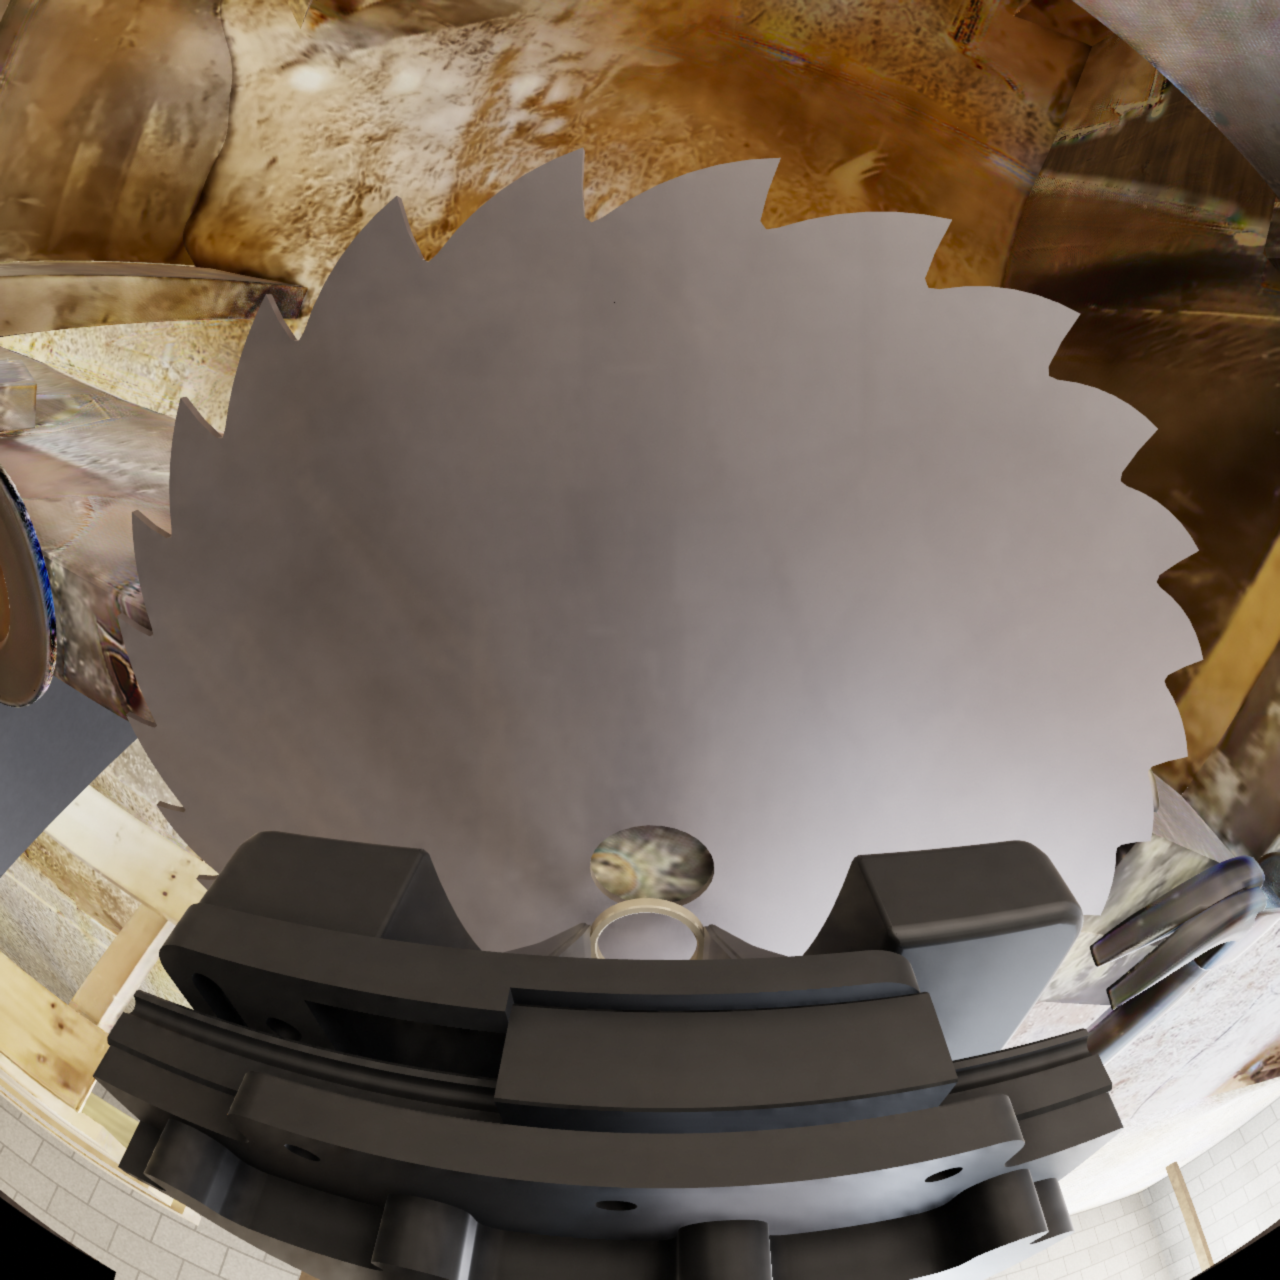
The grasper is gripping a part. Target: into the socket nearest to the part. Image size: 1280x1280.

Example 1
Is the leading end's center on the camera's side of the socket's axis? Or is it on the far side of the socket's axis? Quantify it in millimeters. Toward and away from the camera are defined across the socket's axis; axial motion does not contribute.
20 mm to the far side
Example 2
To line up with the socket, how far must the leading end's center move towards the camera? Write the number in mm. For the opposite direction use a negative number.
+20
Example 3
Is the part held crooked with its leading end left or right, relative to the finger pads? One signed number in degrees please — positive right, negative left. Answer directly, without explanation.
0
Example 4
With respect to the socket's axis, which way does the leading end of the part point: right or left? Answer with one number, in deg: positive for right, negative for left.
-1
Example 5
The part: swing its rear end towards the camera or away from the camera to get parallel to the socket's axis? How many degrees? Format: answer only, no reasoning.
9° away
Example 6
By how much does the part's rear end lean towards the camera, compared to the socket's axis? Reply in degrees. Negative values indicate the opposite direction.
+9
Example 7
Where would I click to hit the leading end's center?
(647, 941)
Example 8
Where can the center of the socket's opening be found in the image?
(652, 870)
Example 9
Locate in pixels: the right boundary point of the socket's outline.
(714, 872)
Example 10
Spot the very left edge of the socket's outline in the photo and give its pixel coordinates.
(589, 868)
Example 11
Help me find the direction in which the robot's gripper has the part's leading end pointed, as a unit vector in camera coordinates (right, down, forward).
[0.02, -0.27, 0.96]
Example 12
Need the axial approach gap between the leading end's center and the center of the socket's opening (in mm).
7
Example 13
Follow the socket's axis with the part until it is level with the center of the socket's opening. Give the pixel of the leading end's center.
(648, 921)
